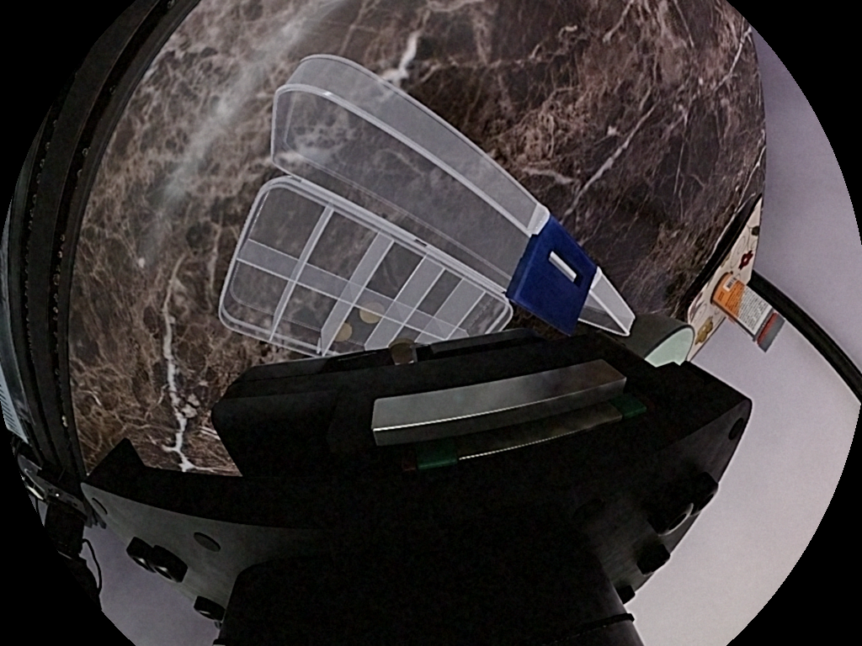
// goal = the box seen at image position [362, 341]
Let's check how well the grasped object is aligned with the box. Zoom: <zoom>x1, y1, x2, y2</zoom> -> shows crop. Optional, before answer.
<zoom>260, 180, 520, 440</zoom>
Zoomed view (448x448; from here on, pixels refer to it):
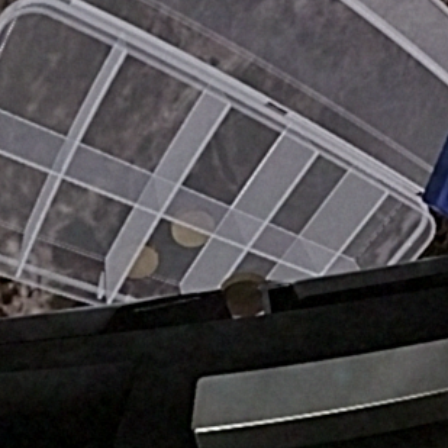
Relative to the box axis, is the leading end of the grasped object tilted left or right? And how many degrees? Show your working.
Leading end at (244, 286)
10 mm back along its center line: (247, 317)
If it were straight, that would be at (254, 315)
The difference has a component of 7.7 px left
At about 4.48 px/mm, that's 7.7 / 4.48 = 1.7 mm
Its rear end leans asin(1.7 / 10) = 10° that way, so its leading end points right
Answer: Right, 10°
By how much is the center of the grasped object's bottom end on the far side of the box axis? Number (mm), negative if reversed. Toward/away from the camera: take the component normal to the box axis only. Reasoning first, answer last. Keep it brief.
Leading end at (244, 286), box at (175, 278)
Gap along the axis ≈ 12.2 mm
Pushed straight in, it lands at (233, 255)
Its miss has a component of 7.1 px to the near side
Scale that way ≈ 3.0 px/mm
Offset = 7.1 / 3.0 = 2.4 mm
Answer: -2.4
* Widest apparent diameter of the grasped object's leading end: 50 px
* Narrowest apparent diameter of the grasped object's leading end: 36 px
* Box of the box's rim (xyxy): [109, 217, 245, 329]
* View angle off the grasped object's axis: 44°
